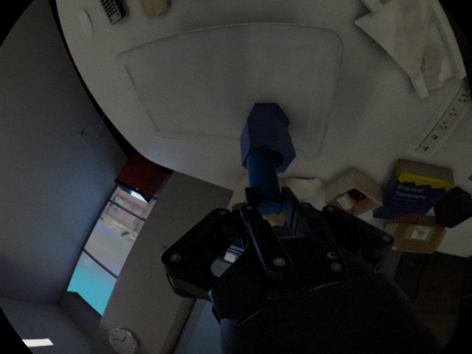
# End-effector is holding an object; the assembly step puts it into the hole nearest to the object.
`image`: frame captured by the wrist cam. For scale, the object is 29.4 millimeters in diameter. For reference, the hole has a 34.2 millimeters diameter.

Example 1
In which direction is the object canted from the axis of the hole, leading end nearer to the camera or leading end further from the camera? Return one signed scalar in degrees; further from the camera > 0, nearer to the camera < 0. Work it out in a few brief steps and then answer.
Leading end at (260, 159)
50 mm back along its center line: (266, 200)
If it were straight, that would be at (265, 200)
The difference has a component of 0.4 px further from the camera
At about 0.49 px/mm, that's 0.4 / 0.49 = 0.8 mm
Its rear end leans asin(0.8 / 50) = 1° that way, so its leading end points nearer to the camera
Final answer: -1
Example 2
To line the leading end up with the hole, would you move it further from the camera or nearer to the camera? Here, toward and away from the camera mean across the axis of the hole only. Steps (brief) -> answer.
Leading end at (260, 159), hole at (269, 161)
Gap along the axis ≈ 1.8 mm
Pushed straight in, it lands at (260, 157)
Its miss has a component of 4.5 px nearer to the camera
Scale that way ≈ 0.58 px/mm
Offset = 4.5 / 0.58 = 7.8 mm
Final answer: further
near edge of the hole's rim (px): (267, 150)
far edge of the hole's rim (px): (270, 170)
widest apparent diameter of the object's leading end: 27 px
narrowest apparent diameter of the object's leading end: 17 px
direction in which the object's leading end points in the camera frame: [-0.04, -0.82, 0.56]
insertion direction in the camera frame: [-0.03, -0.82, 0.58]
